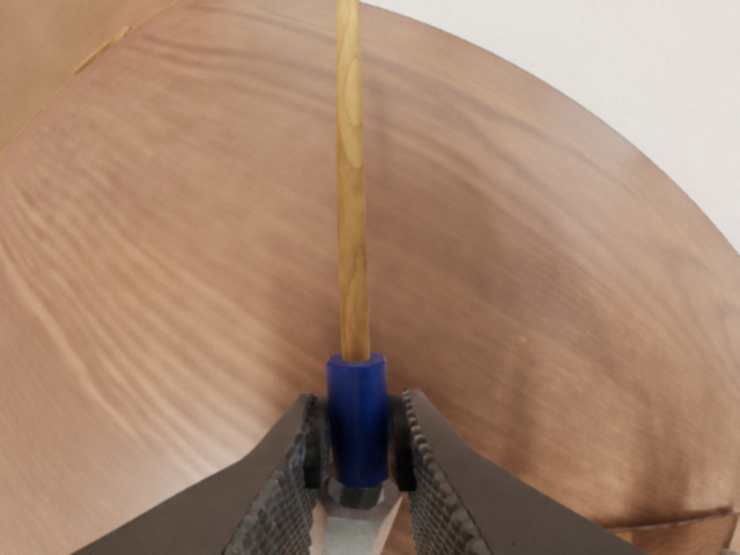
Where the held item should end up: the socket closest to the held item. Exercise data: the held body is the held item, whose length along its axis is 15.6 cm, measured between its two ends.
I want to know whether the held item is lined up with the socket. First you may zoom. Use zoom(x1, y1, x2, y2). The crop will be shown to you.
zoom(250, 330, 470, 550)
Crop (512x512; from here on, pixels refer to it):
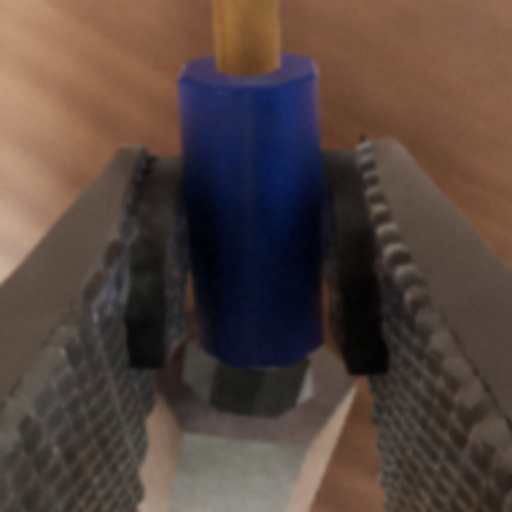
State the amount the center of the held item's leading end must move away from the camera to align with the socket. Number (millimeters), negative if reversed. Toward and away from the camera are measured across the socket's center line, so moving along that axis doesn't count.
0
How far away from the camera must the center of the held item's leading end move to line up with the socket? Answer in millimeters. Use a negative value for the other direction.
0
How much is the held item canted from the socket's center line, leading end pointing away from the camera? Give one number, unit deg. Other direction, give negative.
-6
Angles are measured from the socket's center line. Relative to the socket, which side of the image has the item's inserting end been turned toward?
Right
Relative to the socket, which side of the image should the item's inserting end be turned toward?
Left
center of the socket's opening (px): [248, 370]
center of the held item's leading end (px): [260, 336]
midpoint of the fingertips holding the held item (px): [255, 190]
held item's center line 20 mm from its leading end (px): [253, 197]
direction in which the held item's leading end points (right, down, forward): [0.03, 1.00, 0.03]
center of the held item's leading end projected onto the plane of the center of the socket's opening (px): [252, 369]
